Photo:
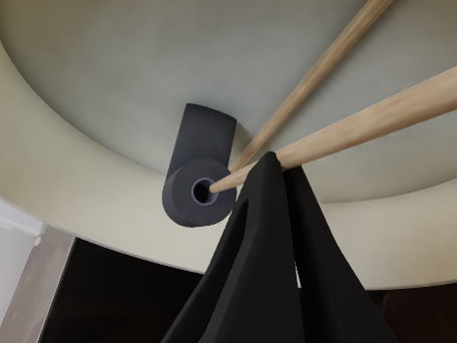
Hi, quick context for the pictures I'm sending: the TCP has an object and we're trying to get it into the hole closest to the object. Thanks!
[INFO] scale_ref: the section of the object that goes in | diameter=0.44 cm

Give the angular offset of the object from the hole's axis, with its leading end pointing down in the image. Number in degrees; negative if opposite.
1.9
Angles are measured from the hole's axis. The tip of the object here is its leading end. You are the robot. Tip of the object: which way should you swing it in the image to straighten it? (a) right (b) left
a
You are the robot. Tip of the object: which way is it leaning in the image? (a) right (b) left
b
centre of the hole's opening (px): [205, 191]
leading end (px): [212, 189]
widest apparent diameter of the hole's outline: 24 px
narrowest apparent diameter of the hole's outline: 23 px
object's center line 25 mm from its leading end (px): [233, 180]
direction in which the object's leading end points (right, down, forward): [-0.40, 0.26, 0.88]
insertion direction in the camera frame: [-0.34, 0.23, 0.91]
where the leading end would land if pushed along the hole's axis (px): [205, 191]
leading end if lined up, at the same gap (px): [211, 188]
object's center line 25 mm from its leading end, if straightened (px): [228, 182]
